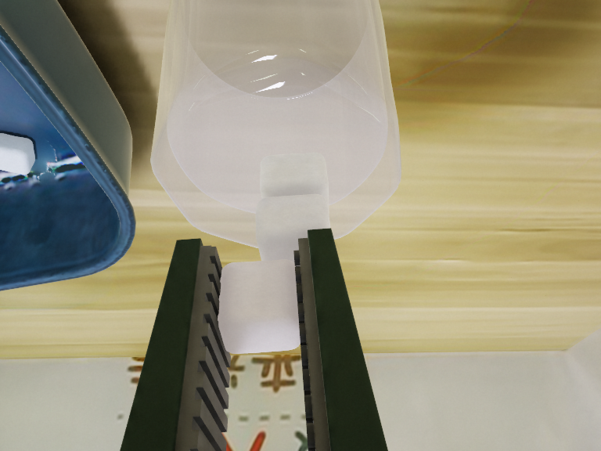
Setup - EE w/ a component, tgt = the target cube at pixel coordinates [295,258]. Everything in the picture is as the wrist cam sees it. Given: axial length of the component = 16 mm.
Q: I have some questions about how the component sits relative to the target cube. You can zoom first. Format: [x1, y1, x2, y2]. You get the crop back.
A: [120, 140, 380, 400]
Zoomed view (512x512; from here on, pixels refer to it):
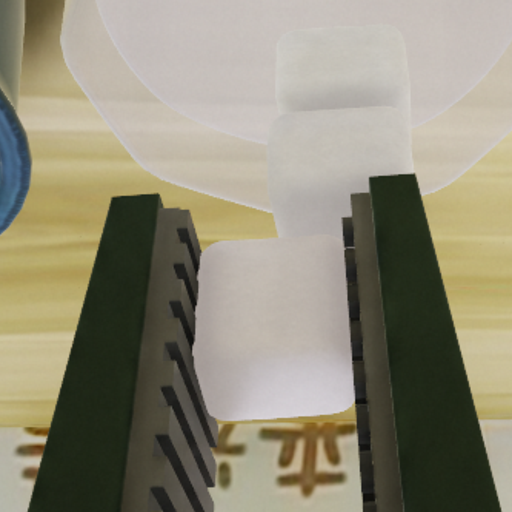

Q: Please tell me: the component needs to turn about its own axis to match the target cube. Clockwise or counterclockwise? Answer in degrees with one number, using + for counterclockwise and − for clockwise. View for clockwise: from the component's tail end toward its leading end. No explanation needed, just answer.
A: +3

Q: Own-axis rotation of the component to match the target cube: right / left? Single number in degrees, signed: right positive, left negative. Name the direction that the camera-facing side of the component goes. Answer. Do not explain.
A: -3

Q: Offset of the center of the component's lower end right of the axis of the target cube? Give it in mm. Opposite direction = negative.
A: -7.6

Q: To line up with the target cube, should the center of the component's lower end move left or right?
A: Right

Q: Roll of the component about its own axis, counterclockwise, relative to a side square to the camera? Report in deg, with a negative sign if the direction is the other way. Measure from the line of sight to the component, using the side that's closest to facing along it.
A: +4

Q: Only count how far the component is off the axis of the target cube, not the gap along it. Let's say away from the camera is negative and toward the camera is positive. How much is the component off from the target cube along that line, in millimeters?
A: -1.6 mm

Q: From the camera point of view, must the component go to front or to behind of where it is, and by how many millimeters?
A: To front, 1.6 mm

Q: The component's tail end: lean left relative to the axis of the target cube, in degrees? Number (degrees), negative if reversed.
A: -1

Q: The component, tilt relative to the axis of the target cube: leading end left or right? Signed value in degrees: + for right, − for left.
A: -1

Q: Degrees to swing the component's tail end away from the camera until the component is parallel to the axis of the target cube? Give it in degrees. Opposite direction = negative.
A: +3

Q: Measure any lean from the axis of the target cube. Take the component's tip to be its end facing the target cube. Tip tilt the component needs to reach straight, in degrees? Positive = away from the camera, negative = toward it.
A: -3°

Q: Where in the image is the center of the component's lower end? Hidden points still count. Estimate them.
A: (277, 262)

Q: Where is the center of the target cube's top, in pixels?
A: (345, 233)

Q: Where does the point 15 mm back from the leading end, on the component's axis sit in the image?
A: (278, 386)

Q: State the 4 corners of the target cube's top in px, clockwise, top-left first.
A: (270, 198), (412, 188), (411, 264), (286, 272)

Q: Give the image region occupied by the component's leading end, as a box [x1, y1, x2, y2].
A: [199, 224, 347, 296]

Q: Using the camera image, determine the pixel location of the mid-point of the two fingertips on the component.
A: (276, 280)

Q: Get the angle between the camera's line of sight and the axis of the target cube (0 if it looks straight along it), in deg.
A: 56°

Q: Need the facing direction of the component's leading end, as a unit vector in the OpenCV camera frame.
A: [-0.07, -0.75, 0.66]

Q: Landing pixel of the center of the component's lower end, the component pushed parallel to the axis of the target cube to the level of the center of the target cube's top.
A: (277, 243)

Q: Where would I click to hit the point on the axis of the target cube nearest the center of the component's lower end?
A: (346, 252)
